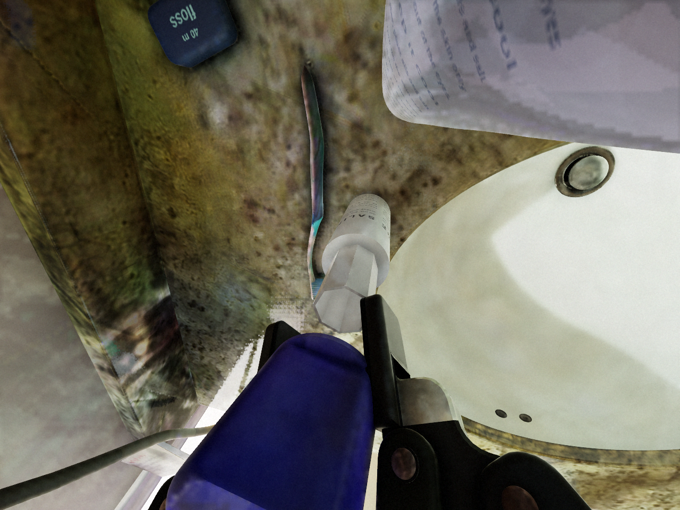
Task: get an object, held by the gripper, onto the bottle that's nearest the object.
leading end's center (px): (321, 385)
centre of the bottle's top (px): (342, 311)
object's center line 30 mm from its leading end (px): (272, 495)
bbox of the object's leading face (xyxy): [269, 332, 380, 434]
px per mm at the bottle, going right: 2.6
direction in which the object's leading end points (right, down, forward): [0.24, -0.21, 0.95]
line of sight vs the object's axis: 43°
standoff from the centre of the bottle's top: 27.2 mm
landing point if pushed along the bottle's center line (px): (338, 323)
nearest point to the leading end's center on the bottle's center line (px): (325, 371)
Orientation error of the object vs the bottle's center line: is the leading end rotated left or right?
right
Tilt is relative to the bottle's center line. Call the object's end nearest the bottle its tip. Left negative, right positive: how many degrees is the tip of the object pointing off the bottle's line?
7°
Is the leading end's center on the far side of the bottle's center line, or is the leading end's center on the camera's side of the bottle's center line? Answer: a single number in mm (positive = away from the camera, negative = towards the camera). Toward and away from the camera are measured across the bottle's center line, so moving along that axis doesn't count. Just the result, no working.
6.6
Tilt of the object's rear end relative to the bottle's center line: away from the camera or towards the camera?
towards
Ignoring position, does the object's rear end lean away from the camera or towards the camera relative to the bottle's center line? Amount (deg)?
towards, 13°
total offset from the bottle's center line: 6.6 mm
